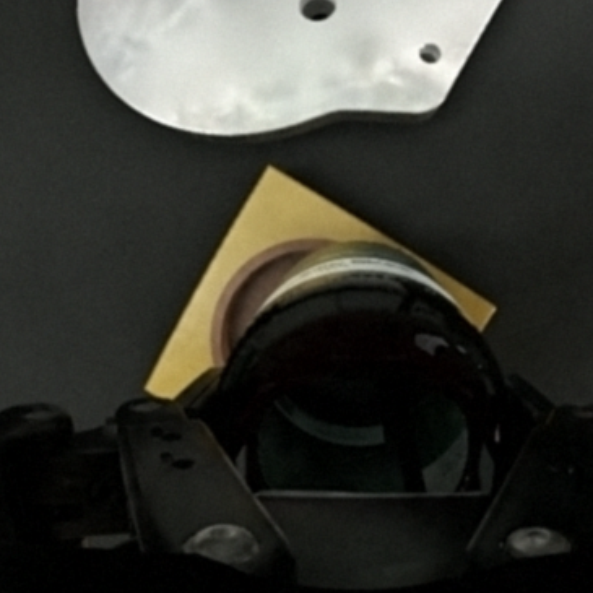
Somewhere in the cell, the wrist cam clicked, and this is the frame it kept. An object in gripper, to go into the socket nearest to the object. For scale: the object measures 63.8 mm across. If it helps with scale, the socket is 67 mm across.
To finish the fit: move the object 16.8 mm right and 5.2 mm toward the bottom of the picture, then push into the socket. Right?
No. That move goes the wrong way. Tilt the object's rear end 5° toward the top of the picture, pivoting on its leading end. Move the object 16.8 mm left and 5.2 mm toward the bottom of the picture. Then guide it straight in.
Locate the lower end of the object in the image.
[358, 330]
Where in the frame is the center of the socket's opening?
[311, 343]
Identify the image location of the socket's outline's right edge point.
[405, 342]
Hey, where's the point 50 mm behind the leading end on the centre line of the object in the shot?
[360, 375]
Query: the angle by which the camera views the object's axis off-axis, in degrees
14°
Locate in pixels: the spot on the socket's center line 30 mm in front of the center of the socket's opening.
[304, 361]
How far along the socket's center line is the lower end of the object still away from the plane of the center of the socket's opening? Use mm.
Can't tell exactly from nearly end-on: probably 0 to 19 mm. A side view would settle it.
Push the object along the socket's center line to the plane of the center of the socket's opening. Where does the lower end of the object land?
[358, 328]
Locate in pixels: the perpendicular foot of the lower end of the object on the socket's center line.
[311, 345]
